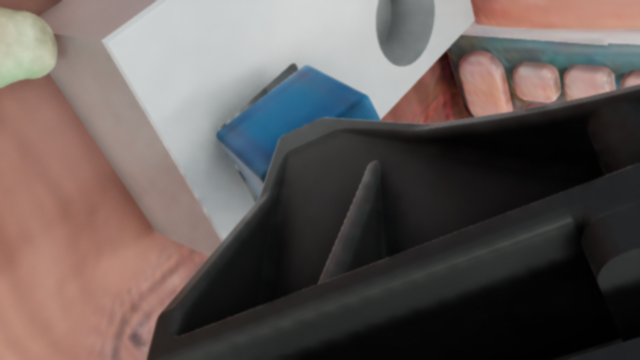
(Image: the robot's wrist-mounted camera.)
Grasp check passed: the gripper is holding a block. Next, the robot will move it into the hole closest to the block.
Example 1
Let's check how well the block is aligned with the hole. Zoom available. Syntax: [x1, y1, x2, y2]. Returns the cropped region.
[120, 0, 440, 320]
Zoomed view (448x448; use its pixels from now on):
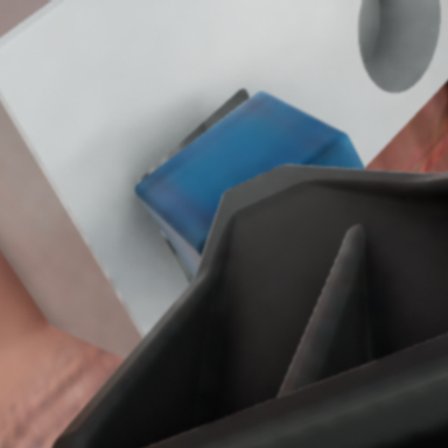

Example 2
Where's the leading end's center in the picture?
[234, 196]

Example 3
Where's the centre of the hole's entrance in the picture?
[222, 196]

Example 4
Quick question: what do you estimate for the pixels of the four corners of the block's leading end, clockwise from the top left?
[128, 186], [261, 85], [328, 205], [210, 299]

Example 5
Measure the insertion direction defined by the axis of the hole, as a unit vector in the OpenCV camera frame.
[-0.72, -0.21, 0.66]

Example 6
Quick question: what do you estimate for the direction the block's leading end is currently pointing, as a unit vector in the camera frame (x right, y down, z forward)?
[-0.47, -0.37, 0.80]

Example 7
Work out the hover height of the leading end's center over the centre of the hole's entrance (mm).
5.9 mm

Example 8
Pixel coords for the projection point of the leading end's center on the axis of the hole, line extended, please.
[243, 201]

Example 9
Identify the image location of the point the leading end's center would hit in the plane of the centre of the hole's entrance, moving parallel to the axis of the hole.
[213, 191]

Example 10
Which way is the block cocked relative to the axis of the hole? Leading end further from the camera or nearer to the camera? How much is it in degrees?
Further, 14.7°

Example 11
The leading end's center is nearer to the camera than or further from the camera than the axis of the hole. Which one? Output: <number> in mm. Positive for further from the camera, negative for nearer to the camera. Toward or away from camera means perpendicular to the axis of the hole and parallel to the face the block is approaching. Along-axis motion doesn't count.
-2.7

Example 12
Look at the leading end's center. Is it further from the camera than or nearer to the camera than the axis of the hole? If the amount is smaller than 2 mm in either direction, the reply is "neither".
Nearer

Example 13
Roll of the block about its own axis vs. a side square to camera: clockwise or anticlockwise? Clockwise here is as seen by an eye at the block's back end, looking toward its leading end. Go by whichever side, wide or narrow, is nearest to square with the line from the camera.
Clockwise

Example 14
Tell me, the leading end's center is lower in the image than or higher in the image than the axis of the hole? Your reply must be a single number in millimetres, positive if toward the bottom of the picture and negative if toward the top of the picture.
-0.6

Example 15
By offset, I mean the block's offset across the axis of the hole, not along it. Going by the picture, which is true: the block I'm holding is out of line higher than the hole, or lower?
higher

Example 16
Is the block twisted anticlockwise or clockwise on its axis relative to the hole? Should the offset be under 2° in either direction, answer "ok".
Anticlockwise

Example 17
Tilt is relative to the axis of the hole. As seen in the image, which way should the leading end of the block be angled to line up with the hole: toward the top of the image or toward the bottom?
bottom
